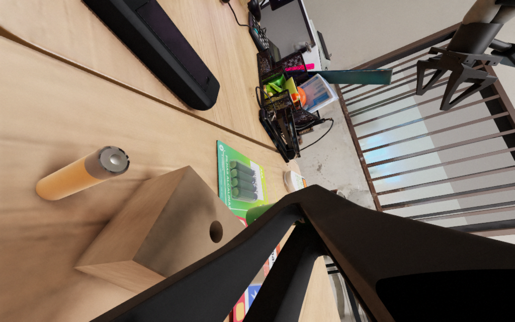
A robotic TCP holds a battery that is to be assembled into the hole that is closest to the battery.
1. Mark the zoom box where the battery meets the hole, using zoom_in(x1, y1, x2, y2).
zoom_in(180, 180, 280, 280)
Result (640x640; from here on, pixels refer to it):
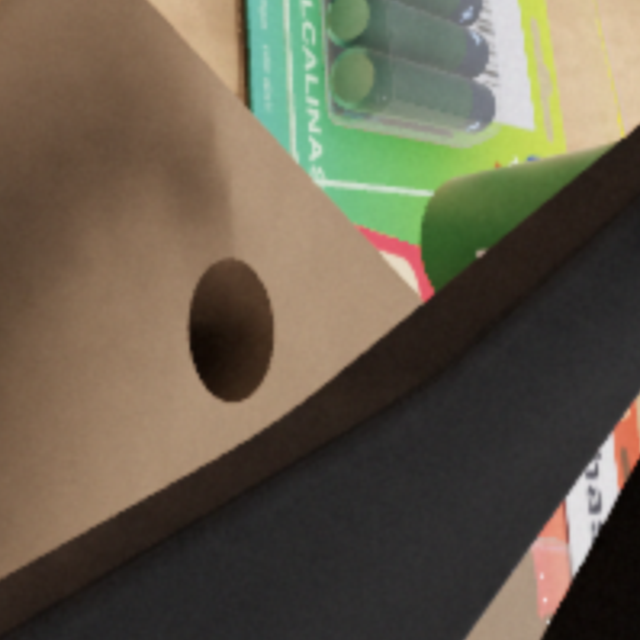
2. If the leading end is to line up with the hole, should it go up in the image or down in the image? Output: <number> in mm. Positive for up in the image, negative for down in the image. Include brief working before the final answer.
Leading end at [464, 246], hole at [233, 328]
Gap along the axis ≈ 26.3 mm
Pushed straight in, it lands at [189, 296]
Its miss has a component of 39.8 px up in the image
Scale that way ≈ 12.33 px/mm
Offset = 39.8 / 12.33 = 3.2 mm
So: -3.2
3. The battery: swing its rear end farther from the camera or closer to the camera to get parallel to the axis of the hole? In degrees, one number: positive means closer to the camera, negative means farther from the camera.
-18
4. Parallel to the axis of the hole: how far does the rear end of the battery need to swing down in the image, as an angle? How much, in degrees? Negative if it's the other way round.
-1
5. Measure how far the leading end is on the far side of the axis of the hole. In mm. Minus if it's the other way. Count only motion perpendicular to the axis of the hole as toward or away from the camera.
-5.3
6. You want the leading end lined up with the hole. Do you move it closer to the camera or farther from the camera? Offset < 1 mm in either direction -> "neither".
Farther
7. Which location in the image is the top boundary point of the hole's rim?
[227, 258]
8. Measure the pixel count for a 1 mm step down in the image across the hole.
12.2
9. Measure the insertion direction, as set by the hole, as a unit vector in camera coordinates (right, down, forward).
[-0.89, 0.27, 0.37]
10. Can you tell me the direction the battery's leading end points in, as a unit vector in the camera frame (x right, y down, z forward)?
[-0.72, 0.31, 0.62]
